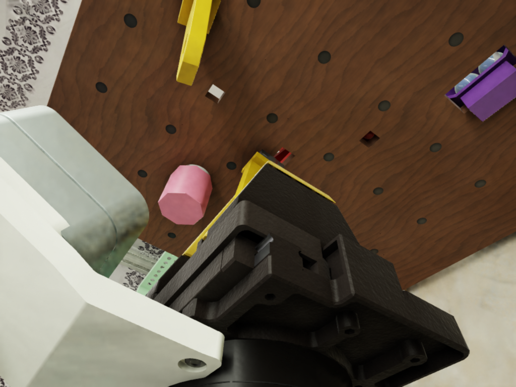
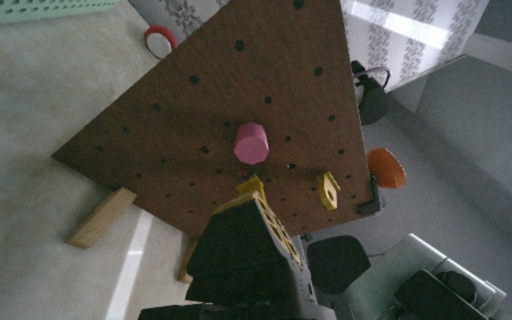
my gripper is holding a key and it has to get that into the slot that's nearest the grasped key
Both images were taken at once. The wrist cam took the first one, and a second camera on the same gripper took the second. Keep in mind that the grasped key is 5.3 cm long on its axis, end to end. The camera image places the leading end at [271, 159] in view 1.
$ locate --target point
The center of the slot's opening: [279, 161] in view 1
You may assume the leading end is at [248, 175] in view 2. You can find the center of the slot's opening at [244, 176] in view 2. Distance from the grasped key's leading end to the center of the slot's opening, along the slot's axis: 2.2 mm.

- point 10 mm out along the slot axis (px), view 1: [278, 172]
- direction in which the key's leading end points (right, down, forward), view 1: [0.16, -0.57, 0.80]
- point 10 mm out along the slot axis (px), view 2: [244, 182]
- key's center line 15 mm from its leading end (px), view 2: [249, 185]
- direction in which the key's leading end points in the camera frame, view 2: [-0.14, -0.58, 0.80]
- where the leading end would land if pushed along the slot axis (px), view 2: [248, 174]
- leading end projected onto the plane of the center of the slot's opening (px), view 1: [271, 157]
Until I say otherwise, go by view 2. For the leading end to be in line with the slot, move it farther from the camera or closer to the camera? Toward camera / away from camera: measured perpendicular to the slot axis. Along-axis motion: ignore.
farther
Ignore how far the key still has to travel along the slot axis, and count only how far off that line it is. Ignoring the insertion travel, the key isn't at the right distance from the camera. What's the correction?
Move it farther from the camera.
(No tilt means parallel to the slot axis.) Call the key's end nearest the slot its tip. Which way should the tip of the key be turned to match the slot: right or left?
Right
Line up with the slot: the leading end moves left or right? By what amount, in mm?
4 mm left
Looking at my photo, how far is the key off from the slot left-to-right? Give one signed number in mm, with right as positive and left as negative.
+4 mm
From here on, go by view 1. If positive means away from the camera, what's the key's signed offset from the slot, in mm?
-3 mm
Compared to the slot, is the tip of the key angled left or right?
Right.
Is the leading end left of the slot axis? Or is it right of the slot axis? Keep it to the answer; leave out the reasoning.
left
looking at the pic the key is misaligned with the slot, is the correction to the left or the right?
to the right
